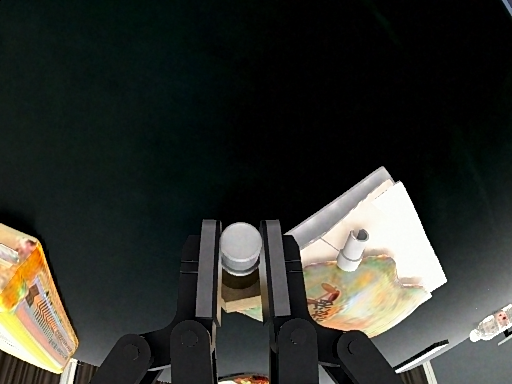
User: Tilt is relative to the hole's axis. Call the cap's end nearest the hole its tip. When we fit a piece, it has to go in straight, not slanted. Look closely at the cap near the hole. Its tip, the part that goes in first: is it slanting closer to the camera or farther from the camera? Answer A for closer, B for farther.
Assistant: B
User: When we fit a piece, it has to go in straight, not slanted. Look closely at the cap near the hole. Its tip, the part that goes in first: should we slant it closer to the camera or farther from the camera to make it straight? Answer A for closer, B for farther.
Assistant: A
